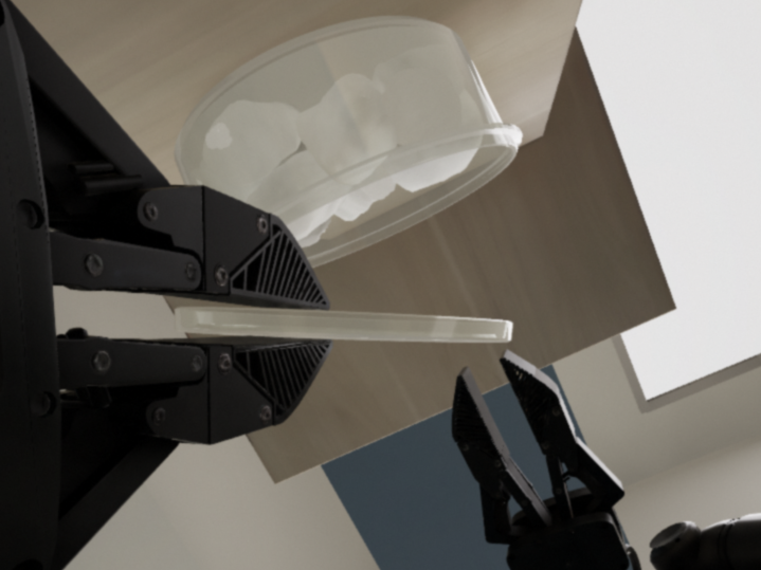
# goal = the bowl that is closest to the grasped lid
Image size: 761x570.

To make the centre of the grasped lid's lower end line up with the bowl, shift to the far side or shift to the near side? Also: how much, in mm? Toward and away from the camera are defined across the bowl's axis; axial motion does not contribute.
Unclear from this view: probably between 17.0 mm to the near side and 5.0 mm to the near side. A closer look or another angle would help.
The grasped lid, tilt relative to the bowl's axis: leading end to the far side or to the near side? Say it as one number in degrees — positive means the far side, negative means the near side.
1.7
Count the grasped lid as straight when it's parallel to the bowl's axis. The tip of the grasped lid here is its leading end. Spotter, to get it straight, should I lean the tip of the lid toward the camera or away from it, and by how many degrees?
Toward the camera, 1.7°
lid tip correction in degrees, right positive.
-27.2
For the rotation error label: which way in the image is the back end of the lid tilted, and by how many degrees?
Left, 27.2°
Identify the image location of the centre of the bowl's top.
(375, 220)
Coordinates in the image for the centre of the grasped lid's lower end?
(356, 316)
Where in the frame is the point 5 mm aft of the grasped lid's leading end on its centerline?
(356, 326)
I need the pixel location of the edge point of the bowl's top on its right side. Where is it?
(515, 159)
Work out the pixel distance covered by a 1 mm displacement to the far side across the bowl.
0.4
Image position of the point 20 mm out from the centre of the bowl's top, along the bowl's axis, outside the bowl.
(394, 260)
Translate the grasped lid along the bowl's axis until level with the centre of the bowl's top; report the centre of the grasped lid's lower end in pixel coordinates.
(321, 247)
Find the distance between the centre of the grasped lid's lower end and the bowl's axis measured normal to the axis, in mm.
29.8 mm
